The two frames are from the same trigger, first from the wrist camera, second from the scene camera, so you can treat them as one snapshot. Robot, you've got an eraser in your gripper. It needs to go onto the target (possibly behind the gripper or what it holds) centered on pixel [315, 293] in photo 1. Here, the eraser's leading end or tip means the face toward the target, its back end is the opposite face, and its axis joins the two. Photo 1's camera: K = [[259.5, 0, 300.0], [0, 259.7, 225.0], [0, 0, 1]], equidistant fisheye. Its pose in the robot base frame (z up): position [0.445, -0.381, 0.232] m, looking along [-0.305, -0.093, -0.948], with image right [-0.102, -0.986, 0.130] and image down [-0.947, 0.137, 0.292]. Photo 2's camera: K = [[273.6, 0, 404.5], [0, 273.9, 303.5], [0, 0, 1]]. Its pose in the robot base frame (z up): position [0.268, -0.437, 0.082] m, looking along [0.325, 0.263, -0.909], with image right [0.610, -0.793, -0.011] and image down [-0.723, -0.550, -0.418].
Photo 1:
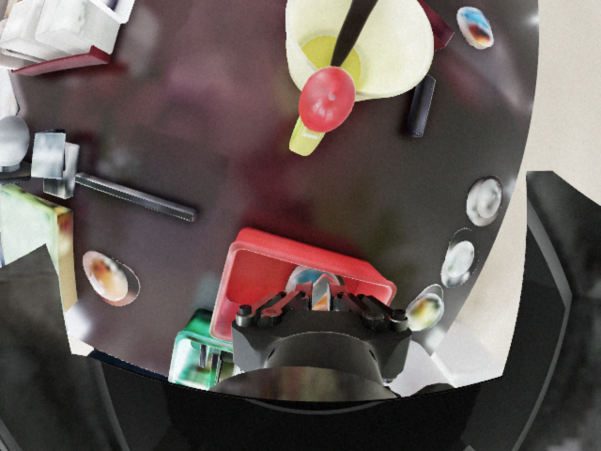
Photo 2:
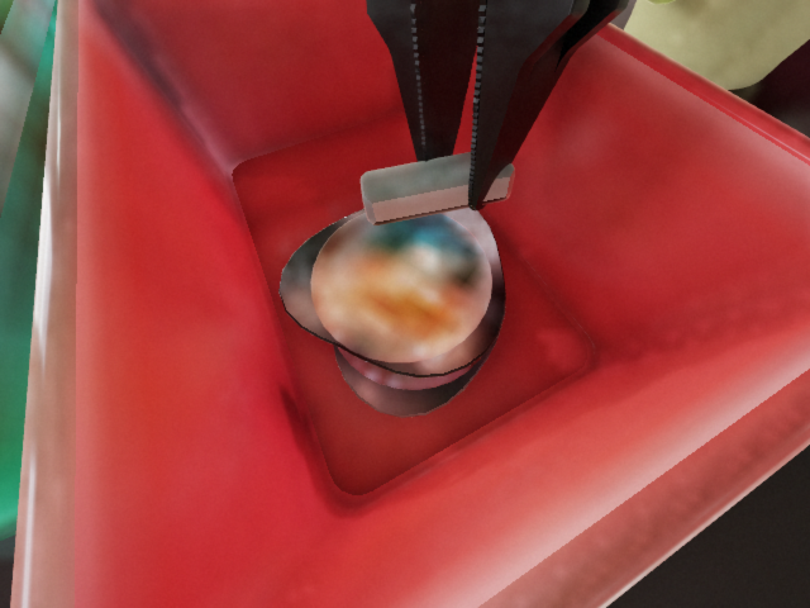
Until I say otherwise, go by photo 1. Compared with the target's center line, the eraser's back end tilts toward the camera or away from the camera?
toward
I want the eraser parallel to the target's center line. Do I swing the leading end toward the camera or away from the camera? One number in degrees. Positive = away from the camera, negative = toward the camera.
-9
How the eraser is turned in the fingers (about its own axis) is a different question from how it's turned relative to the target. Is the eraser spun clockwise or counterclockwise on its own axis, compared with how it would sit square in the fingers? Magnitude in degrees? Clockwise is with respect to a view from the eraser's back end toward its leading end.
clockwise, 35°
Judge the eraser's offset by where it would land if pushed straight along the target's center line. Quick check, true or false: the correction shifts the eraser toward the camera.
False
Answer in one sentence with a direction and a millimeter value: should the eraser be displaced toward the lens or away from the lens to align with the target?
It should be displaced 14.0 mm away from the lens.
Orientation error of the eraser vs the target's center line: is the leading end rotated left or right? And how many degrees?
right, 10°
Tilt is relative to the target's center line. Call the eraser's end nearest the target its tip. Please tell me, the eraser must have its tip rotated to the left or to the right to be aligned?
To the left.
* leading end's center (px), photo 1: x=317, y=289
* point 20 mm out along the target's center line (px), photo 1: x=319, y=305
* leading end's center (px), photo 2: x=435, y=202
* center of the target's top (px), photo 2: x=404, y=271
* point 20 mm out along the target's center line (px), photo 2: x=403, y=224
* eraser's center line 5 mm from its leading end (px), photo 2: x=435, y=184
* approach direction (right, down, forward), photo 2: [0.01, 0.42, 0.91]
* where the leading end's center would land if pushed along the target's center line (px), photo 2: x=431, y=238
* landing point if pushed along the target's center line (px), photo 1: x=314, y=282
